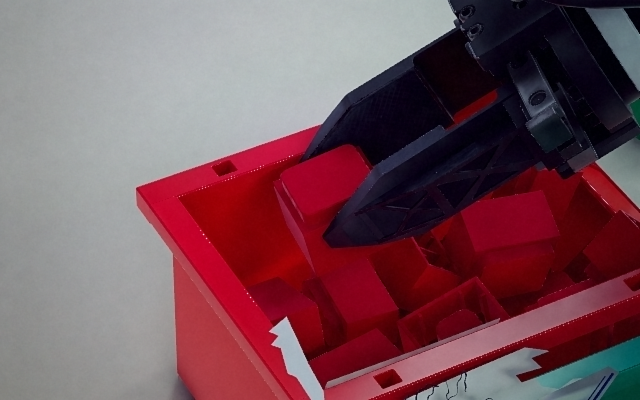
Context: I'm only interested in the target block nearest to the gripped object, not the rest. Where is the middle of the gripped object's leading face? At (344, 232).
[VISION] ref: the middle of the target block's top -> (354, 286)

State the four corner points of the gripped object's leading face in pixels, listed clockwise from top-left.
(286, 224), (371, 187), (404, 239), (317, 277)
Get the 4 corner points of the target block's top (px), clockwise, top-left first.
(310, 263), (362, 249), (399, 309), (346, 324)
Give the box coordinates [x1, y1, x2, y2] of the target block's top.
[310, 249, 399, 324]
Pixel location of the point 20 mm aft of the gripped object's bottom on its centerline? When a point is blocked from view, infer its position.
(330, 186)
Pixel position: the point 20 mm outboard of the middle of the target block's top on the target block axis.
(355, 242)
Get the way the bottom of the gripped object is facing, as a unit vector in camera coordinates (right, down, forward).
[0.24, 0.74, 0.63]
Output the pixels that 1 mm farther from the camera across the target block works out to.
2.1
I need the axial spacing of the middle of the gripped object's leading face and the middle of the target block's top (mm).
24.9 mm
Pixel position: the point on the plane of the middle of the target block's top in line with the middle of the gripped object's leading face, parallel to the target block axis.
(343, 287)
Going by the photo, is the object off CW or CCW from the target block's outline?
It's off 2° CW.
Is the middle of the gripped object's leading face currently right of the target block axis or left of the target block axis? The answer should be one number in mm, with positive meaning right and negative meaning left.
-3.6
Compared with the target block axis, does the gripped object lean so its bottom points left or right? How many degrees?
right, 14 degrees
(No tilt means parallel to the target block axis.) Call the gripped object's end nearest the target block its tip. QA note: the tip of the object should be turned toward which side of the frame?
Left
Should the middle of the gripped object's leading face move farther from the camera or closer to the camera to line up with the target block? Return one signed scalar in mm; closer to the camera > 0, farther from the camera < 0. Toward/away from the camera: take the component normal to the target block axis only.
-0.5
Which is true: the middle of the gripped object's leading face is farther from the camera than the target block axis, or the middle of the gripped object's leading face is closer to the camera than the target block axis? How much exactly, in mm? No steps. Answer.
closer, 0.5 mm
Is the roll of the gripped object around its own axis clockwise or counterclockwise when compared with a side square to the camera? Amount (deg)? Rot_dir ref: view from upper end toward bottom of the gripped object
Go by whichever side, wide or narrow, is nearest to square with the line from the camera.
counterclockwise, 9 degrees
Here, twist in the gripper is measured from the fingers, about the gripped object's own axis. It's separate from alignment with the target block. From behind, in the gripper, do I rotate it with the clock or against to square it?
with
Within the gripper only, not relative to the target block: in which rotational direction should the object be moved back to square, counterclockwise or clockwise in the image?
Clockwise
